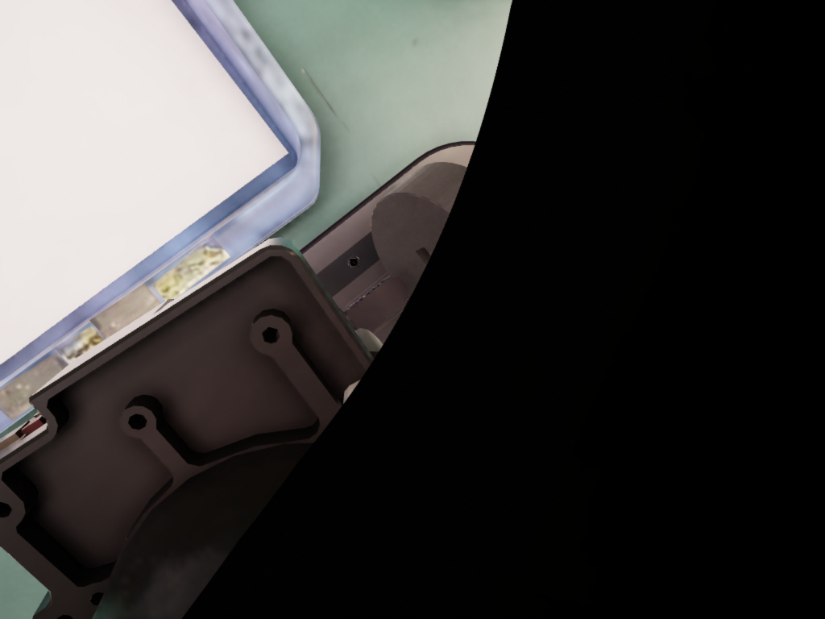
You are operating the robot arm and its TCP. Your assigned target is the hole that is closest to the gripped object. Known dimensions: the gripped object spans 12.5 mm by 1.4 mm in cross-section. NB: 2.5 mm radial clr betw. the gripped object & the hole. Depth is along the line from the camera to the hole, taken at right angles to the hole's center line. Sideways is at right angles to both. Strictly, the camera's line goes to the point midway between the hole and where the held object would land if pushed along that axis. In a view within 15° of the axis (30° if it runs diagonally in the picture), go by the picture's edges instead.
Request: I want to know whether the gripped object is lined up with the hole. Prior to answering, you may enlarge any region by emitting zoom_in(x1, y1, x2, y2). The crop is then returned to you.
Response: zoom_in(360, 190, 520, 350)
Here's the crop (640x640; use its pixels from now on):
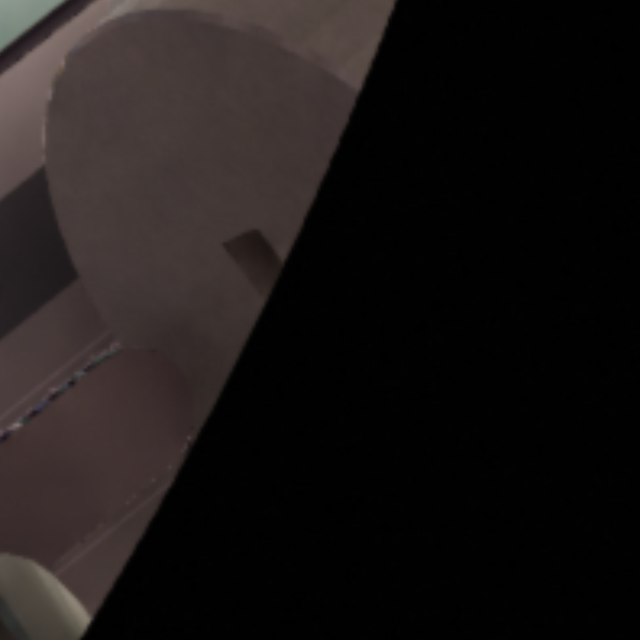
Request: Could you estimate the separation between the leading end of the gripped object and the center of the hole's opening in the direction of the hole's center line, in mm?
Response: 7.1 mm
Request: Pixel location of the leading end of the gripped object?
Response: x=181, y=374
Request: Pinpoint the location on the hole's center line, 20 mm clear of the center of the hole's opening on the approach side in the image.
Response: x=157, y=444
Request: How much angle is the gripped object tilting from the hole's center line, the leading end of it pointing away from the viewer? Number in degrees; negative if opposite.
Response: -5
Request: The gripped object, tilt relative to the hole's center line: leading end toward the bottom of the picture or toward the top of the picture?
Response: Down
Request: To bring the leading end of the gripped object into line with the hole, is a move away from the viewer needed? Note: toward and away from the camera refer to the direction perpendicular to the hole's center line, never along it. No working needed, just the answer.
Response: No
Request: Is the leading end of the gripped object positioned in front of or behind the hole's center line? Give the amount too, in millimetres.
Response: Behind, 11.3 mm
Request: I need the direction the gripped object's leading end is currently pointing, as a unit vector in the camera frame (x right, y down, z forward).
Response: [0.70, -0.60, 0.39]
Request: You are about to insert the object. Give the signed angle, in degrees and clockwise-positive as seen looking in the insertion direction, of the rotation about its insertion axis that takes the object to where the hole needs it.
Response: -8°
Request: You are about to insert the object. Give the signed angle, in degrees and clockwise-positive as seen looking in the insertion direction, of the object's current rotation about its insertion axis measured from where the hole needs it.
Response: +8°
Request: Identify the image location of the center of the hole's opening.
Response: x=295, y=310
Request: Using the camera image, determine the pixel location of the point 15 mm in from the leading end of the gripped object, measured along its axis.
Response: x=66, y=468
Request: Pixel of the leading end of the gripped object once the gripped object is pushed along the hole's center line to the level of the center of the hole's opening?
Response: x=227, y=330
